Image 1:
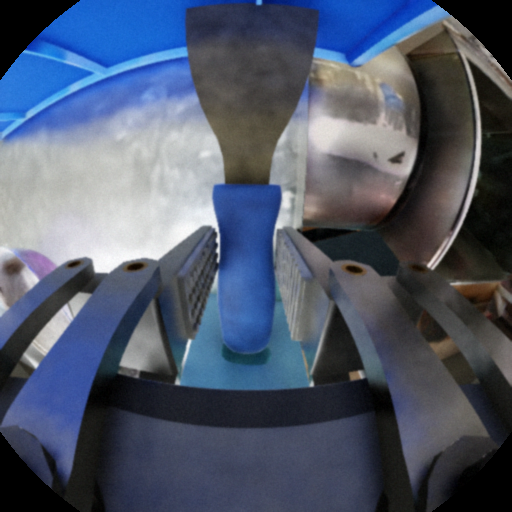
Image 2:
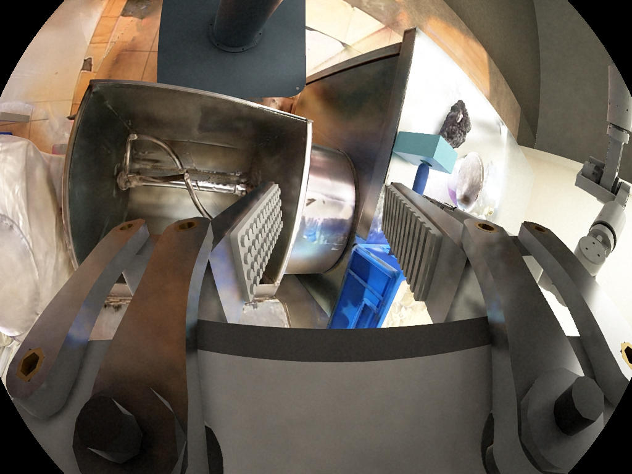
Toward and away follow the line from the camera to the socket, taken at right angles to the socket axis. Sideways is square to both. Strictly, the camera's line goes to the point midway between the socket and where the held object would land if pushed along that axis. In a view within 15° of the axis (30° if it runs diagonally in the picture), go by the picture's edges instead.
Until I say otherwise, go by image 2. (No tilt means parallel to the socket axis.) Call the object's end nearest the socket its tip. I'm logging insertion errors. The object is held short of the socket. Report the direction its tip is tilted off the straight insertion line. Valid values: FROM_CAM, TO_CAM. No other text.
TO_CAM

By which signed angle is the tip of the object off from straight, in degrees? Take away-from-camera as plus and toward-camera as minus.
-6°

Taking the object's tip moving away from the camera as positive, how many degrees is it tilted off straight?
-6°

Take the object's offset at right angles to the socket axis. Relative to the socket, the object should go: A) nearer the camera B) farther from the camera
A

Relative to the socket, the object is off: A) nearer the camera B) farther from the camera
B

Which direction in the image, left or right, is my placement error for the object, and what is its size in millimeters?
Left, 2 mm

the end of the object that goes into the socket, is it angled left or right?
left
